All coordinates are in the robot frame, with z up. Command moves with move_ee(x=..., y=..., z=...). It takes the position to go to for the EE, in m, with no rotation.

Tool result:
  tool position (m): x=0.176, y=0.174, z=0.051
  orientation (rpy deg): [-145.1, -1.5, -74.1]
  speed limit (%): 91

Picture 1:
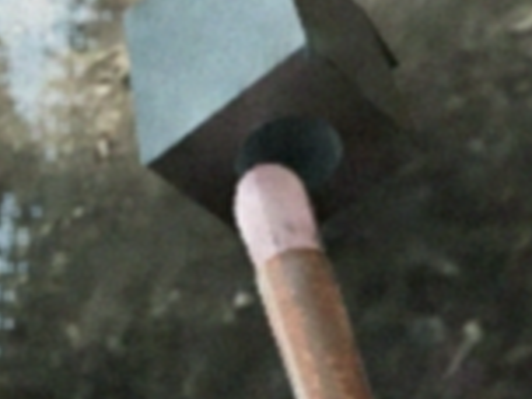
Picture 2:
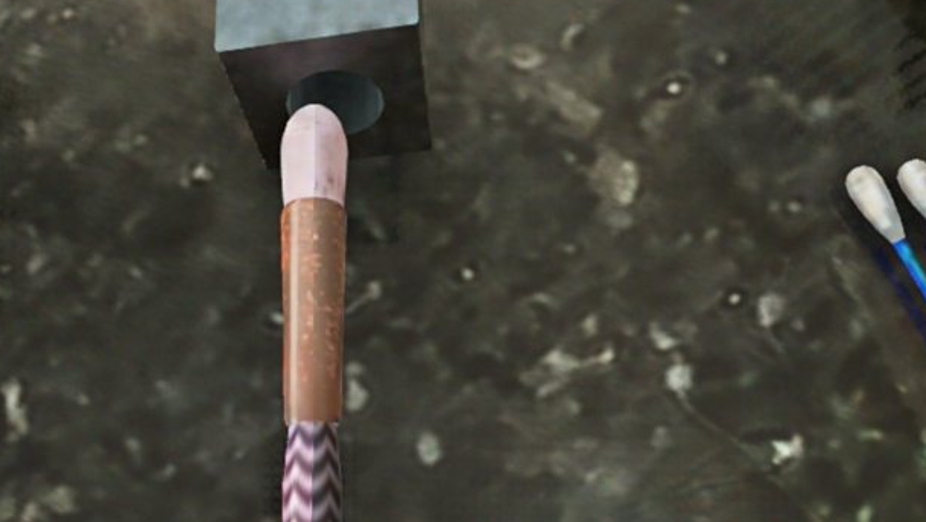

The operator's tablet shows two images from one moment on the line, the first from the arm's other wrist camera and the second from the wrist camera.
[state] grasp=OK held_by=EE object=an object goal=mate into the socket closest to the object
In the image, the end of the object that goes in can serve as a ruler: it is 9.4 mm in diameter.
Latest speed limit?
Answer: 91%

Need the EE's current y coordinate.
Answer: 0.174
